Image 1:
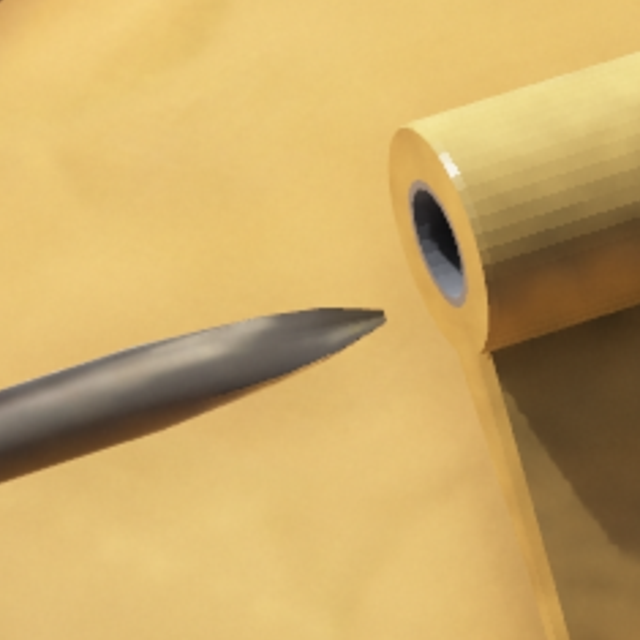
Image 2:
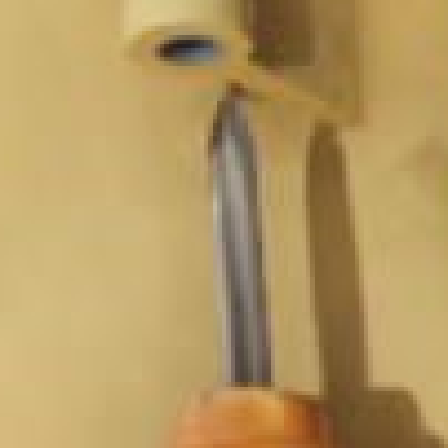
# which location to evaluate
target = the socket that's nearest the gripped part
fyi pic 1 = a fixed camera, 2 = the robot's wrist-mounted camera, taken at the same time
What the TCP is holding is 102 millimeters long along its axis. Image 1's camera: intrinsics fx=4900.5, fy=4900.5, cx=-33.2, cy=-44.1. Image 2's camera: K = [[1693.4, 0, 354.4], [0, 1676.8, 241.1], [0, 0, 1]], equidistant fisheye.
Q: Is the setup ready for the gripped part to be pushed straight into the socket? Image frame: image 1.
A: Not yet. Move the gripped part 3.5 mm toward the top of the picture and 3.2 mm away from the viewer. Then slide it straight in.
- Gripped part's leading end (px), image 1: (383, 316)
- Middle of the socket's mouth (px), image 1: (437, 242)
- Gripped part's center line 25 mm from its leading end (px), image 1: (15, 428)
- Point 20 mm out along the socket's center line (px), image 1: (149, 332)
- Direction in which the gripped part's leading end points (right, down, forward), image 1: [0.94, -0.26, 0.23]
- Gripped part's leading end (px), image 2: (229, 92)
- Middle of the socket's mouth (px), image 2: (189, 50)
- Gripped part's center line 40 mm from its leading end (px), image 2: (242, 409)
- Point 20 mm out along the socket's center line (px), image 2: (194, 200)
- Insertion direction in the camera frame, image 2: [-0.07, -0.94, 0.34]
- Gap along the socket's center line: 5.9 mm
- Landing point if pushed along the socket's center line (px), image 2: (227, 49)
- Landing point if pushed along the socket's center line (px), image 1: (468, 289)
